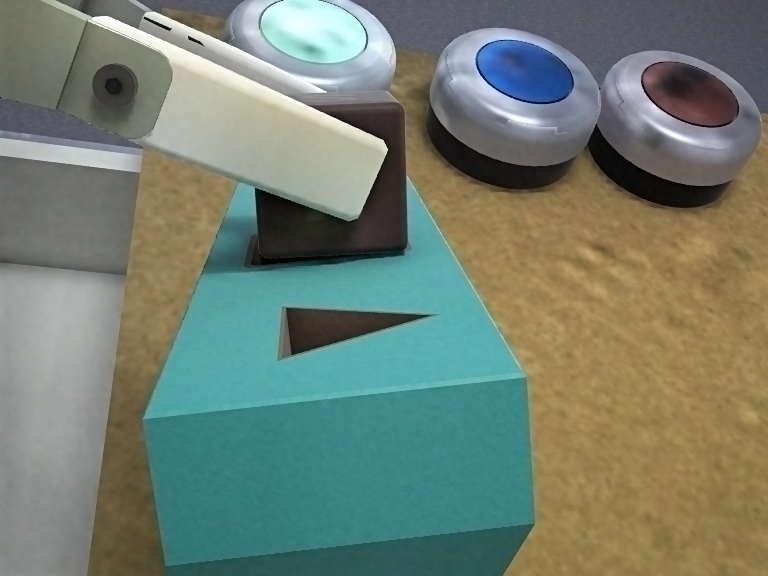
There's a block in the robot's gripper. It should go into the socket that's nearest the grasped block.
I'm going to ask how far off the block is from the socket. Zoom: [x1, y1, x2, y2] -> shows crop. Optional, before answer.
[170, 0, 460, 290]
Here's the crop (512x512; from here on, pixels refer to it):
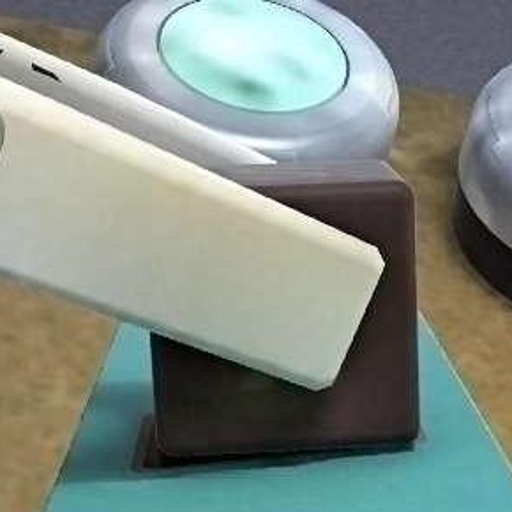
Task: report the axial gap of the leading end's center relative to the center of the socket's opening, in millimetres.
2 mm
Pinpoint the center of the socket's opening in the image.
(276, 427)
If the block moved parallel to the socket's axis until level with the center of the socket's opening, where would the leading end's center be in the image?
(286, 437)
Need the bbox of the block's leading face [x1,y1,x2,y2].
[158, 394, 421, 461]
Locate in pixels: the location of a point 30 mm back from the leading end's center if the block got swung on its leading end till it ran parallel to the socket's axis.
(260, 188)
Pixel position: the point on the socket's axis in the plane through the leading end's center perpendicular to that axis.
(275, 415)
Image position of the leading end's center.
(285, 425)
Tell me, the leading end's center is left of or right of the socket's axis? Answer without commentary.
Right
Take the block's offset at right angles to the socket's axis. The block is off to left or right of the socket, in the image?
Right
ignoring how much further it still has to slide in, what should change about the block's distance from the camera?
make it farther
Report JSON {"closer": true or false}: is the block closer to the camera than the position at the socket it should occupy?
{"closer": true}
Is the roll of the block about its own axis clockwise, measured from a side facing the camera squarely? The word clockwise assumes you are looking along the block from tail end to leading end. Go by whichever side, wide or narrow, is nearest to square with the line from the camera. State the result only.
No
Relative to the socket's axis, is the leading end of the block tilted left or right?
Left
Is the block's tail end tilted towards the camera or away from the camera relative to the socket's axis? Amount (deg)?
Towards, 1°
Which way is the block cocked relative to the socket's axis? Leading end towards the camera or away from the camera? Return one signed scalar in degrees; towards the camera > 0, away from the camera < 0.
-1
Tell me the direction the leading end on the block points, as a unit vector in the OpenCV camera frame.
[0.03, 0.96, 0.27]
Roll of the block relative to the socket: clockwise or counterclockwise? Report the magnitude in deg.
Counterclockwise, 1°
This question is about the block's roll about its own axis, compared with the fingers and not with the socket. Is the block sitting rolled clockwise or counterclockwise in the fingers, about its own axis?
Counterclockwise
